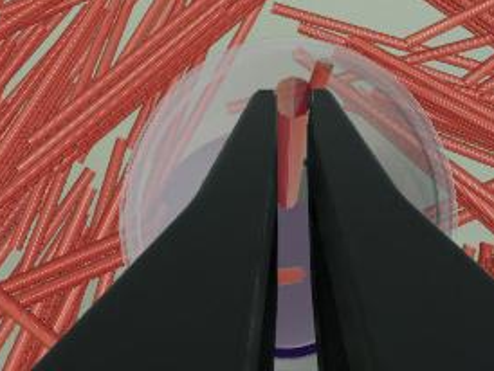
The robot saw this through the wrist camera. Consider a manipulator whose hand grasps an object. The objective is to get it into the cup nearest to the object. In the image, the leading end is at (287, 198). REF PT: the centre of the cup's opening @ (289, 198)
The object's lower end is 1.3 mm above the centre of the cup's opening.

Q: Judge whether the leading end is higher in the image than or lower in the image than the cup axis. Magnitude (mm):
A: lower, 0.2 mm
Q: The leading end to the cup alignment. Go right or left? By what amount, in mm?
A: right, 0.6 mm
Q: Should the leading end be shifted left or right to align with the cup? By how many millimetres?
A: right, 0.6 mm
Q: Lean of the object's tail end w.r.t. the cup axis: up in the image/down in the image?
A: down
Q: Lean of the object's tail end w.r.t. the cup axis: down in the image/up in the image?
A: down
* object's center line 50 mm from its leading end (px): (288, 173)
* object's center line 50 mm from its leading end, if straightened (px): (288, 158)
